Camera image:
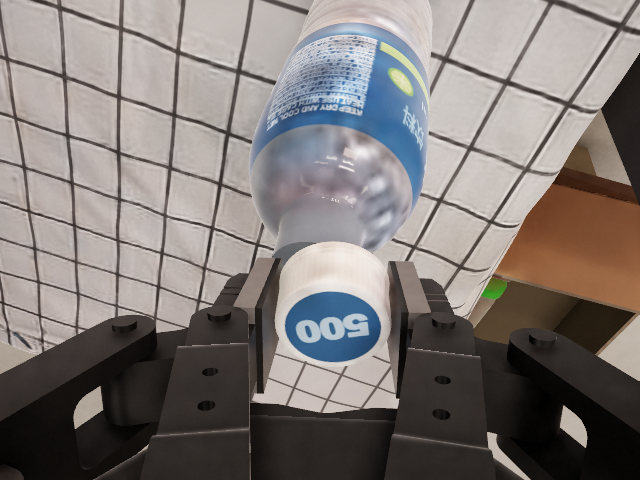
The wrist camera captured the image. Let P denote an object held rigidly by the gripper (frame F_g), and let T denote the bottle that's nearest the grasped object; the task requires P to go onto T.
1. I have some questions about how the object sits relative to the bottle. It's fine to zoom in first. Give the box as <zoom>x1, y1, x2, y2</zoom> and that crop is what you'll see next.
<zoom>230, 200, 440, 410</zoom>
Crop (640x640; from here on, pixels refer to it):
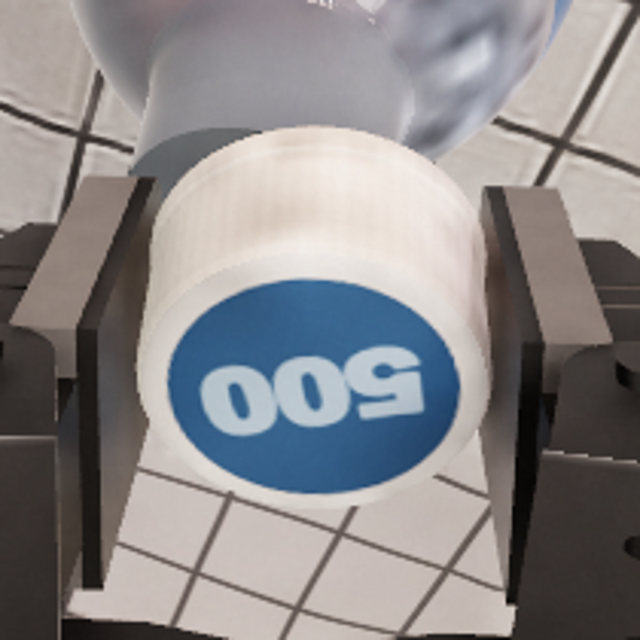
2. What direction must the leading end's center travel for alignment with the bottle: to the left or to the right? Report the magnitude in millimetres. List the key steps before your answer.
Leading end at (317, 263), bottle at (248, 222)
Gap along the axis ≈ 6.1 mm
Pushed straight on, it lands at (326, 216)
Its miss has a component of 75.7 px to the right
Scale that way ≈ 10.42 px/mm
Offset = 75.7 / 10.42 = 7.3 mm
Final answer: Left, 7.3 mm
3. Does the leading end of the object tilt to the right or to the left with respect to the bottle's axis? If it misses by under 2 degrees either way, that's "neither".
Left
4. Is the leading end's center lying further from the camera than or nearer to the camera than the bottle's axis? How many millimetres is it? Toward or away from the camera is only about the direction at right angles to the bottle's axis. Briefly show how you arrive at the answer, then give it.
Leading end at (317, 263), bottle at (248, 222)
Gap along the axis ≈ 6.1 mm
Pushed straight on, it lands at (326, 216)
Its miss has a component of 22.7 px nearer to the camera
Scale that way ≈ 7.09 px/mm
Offset = 22.7 / 7.09 = 3.2 mm
Final answer: Nearer, 3.2 mm
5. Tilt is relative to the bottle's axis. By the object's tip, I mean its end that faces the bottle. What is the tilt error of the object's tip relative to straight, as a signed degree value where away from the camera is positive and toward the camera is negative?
+10°
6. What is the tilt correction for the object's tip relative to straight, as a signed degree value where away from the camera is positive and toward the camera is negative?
-10°
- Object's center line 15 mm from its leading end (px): (313, 374)
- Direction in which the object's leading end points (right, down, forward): [0.04, -0.56, 0.82]
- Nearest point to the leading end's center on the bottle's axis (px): (237, 269)
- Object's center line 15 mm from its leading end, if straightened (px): (293, 391)
